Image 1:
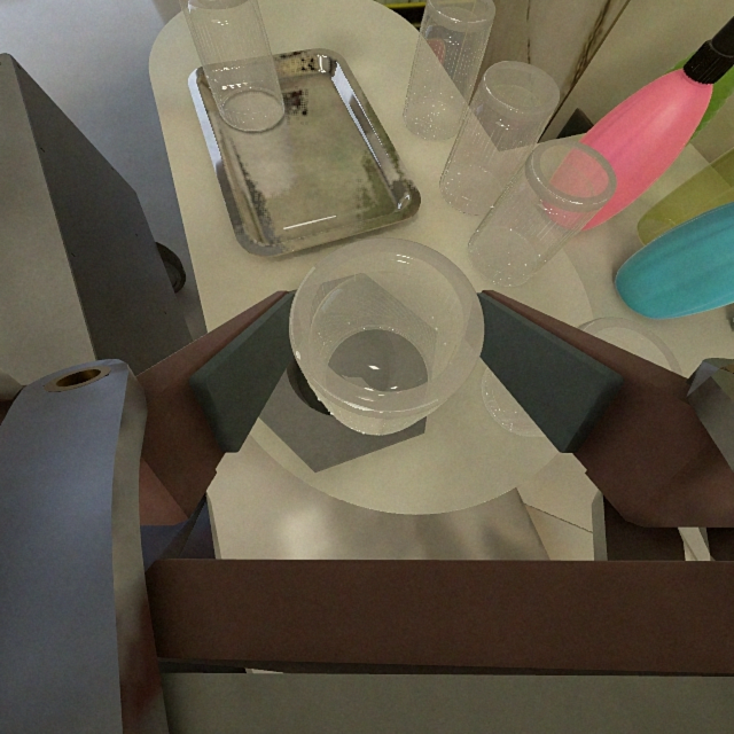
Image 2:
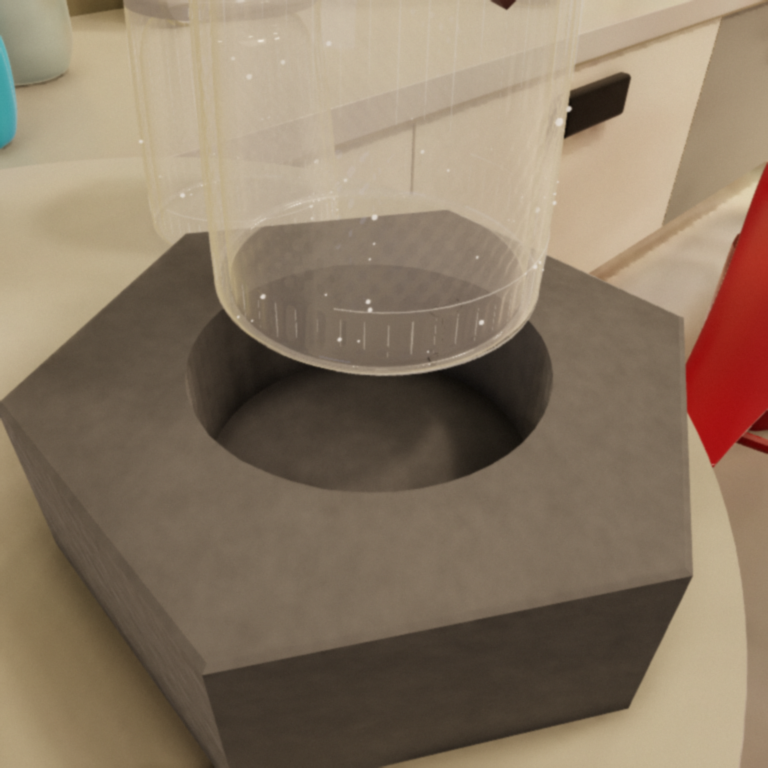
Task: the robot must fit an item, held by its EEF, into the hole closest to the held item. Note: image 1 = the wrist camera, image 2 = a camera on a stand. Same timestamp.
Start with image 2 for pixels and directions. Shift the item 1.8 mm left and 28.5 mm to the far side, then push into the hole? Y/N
No. That move goes the wrong way. Tilt the item's top 3° to the far side, pivoting on its lower end. Shift the item 1.8 mm left and 28.5 mm to the near side. Then push it straight in.
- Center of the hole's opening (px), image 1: [342, 360]
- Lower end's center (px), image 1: [376, 376]
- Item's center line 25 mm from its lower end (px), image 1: [377, 367]
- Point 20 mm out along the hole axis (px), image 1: [340, 352]
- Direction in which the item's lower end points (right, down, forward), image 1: [0.00, 0.27, 0.96]
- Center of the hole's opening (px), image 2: [370, 355]
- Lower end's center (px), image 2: [378, 270]
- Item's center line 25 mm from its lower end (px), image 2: [381, 179]
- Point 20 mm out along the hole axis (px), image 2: [370, 279]
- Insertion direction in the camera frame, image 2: [-0.01, 0.77, 0.64]
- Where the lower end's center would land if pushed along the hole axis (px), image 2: [378, 288]
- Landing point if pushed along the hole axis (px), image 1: [375, 378]
